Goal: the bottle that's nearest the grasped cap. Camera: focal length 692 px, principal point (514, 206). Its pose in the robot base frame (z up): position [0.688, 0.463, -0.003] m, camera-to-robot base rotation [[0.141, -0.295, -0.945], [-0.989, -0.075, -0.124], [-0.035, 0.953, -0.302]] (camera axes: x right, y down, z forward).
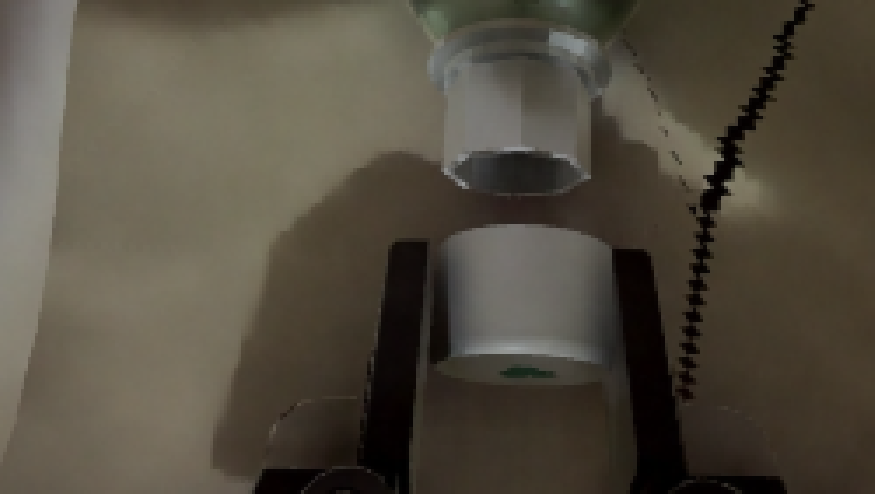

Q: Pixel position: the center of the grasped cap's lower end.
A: (526, 258)
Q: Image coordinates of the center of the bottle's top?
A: (516, 175)
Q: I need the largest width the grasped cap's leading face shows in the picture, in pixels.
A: 178
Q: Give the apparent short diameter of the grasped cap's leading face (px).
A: 60
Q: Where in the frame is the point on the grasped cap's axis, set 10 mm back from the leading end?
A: (524, 316)
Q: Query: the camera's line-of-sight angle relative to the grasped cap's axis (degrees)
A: 70.5
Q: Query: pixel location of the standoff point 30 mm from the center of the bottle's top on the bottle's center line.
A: (509, 357)
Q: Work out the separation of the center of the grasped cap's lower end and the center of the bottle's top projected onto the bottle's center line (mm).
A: 12.9
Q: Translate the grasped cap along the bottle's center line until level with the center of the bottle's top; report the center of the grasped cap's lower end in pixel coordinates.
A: (528, 186)
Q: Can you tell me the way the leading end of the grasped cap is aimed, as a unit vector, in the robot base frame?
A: [-0.10, -0.02, -0.99]
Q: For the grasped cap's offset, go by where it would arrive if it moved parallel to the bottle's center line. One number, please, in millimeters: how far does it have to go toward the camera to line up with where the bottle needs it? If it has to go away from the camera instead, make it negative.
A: +5.3 mm
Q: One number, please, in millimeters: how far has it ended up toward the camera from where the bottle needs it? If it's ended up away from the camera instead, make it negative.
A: -5.3 mm
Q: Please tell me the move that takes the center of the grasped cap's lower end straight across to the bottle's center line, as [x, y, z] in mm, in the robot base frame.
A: [4.9, 2.9, 0.0]
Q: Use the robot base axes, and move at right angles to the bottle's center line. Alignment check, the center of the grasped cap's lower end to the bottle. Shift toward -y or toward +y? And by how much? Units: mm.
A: 2.9 mm +y
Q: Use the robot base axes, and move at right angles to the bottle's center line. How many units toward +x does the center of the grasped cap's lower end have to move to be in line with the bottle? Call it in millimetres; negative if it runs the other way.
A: 4.9
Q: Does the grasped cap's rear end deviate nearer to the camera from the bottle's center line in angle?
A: yes
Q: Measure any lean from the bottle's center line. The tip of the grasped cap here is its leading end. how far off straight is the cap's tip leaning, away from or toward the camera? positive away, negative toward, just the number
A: +6.1°
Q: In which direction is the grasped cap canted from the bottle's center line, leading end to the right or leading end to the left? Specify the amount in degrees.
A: 0.4° right
